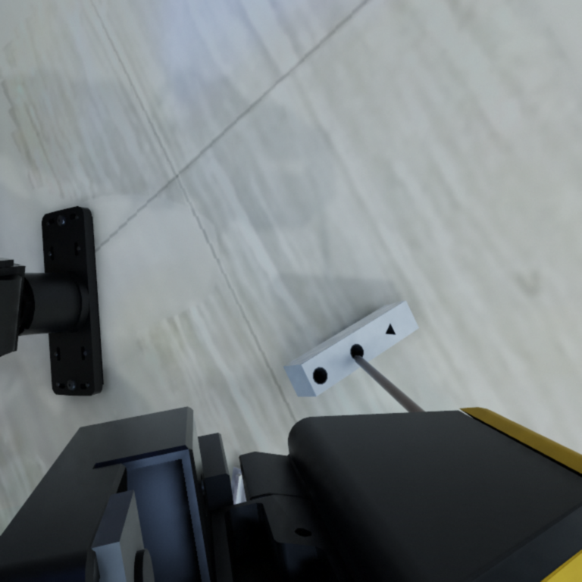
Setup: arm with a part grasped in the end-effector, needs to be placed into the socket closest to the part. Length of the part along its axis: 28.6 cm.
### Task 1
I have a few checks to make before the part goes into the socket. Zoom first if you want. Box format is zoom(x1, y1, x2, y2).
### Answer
zoom(310, 290, 410, 390)
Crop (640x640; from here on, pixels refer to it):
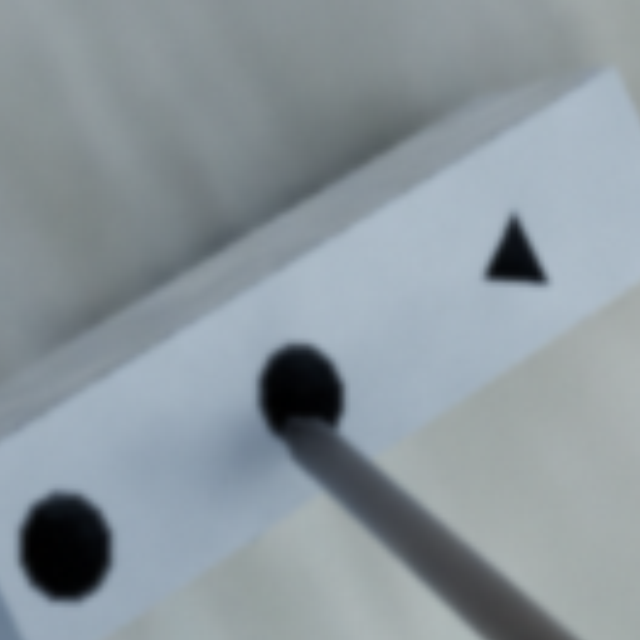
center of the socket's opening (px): (301, 395)
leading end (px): (291, 424)
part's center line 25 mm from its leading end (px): (353, 480)
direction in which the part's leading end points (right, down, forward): [-0.10, -0.07, 0.99]
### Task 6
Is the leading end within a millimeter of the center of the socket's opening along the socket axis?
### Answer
yes
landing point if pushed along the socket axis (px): (288, 424)
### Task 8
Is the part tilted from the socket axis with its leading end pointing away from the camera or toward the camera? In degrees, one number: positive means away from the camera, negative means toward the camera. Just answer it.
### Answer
23
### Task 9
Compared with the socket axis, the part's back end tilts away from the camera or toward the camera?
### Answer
toward
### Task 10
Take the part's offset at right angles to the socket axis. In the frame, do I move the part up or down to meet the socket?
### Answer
up
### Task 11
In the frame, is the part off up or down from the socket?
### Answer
down
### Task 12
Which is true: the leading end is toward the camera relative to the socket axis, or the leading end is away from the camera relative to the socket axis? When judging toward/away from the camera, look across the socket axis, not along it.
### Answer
toward
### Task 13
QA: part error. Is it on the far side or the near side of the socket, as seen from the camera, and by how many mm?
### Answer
Near side, 2.0 mm
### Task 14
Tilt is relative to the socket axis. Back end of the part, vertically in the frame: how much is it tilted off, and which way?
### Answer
13°, down
